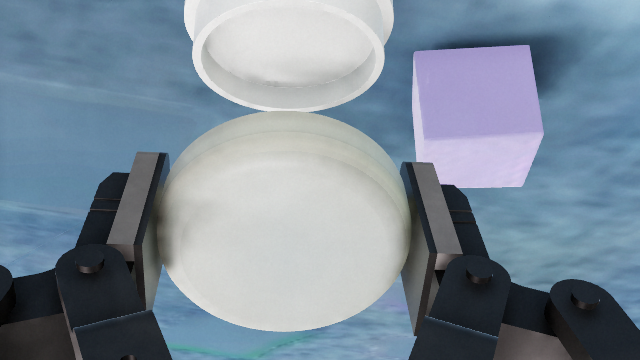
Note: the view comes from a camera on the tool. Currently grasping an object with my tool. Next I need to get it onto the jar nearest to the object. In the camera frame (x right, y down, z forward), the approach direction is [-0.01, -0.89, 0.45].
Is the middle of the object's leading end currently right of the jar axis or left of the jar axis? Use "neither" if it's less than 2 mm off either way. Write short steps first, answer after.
Leading end at [285, 212], jar at [288, 62]
Gap along the axis ≈ 32.0 mm
Pushed straight on, it lands at [286, 93]
Its miss has a component of 1.8 px left
Scale that way ≈ 4.21 px/mm
Offset = 1.8 / 4.21 = 0.4 mm
Answer: neither
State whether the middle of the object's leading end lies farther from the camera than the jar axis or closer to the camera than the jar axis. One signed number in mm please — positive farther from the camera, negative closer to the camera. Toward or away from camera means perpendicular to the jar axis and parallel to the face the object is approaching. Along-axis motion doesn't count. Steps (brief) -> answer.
Leading end at [285, 212], jar at [288, 62]
Gap along the axis ≈ 32.0 mm
Pushed straight on, it lands at [286, 93]
Its miss has a component of 30.6 px farther from the camera
Scale that way ≈ 2.39 px/mm
Offset = 30.6 / 2.39 = 12.8 mm
Answer: 12.8
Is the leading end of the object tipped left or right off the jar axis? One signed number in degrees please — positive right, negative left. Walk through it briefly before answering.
Leading end at [285, 212]
10 mm back along its center line: [284, 242]
If it were straight, that would be at [284, 253]
The difference has a component of 0.3 px right
At about 4.58 px/mm, that's 0.3 / 4.58 = 0.1 mm
Its back end leans asin(0.1 / 10) = 1° that way, so its leading end points left
Answer: -1
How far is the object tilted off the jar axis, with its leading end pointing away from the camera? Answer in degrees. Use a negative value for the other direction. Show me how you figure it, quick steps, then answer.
If it were straight, the object would be seen about 66° from end-on
It's seen about 40° from end-on
Its back end leans 66 - 40 = 26° closer to the camera, so its leading end points farther from the camera
Answer: 26
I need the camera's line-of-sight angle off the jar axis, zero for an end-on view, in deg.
55
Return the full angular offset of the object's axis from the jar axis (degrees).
26
